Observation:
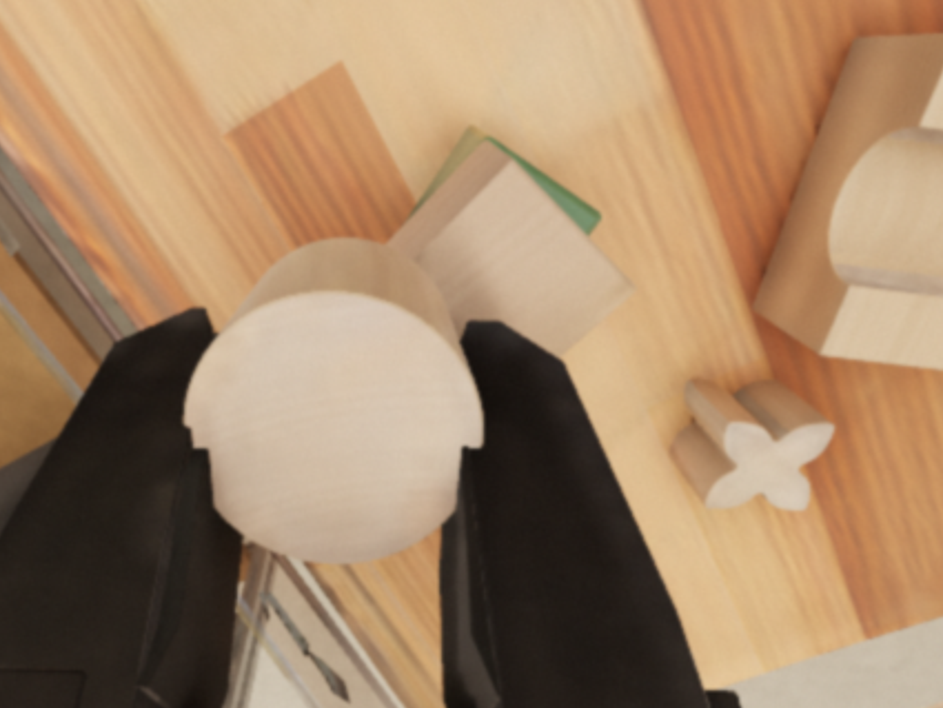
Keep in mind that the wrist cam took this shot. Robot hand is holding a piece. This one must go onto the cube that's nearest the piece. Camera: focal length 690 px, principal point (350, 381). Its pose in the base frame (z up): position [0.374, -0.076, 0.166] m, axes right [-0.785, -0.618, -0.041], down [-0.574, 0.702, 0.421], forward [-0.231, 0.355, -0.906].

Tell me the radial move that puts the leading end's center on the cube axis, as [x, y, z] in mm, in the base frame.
[-19.5, -15.8, 0.0]
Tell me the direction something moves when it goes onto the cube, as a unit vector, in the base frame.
[0.00, 0.00, -1.00]
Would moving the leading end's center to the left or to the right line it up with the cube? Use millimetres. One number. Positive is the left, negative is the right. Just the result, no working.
-24
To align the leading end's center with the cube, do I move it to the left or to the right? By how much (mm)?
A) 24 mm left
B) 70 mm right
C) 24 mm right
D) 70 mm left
C
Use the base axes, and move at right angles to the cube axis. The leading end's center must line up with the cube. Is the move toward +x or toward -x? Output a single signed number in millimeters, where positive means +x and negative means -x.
-20
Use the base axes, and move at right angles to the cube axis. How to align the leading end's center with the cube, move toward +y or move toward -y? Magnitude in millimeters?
16 mm -y
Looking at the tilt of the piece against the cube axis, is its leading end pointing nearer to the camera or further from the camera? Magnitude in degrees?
4° further
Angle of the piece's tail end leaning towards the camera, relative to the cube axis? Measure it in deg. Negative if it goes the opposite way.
4
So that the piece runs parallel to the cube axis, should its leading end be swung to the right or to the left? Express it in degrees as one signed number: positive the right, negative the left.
1
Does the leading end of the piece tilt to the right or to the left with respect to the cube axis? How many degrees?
1° left
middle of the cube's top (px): (508, 292)
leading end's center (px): (346, 343)
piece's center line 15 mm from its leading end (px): (340, 382)
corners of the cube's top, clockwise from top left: (513, 156), (640, 289), (504, 407), (378, 294)
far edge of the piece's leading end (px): (370, 436)
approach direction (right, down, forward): [0.04, -0.42, 0.91]
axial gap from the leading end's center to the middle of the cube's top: 22 mm
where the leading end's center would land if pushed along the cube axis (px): (352, 292)
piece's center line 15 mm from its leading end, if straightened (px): (340, 392)
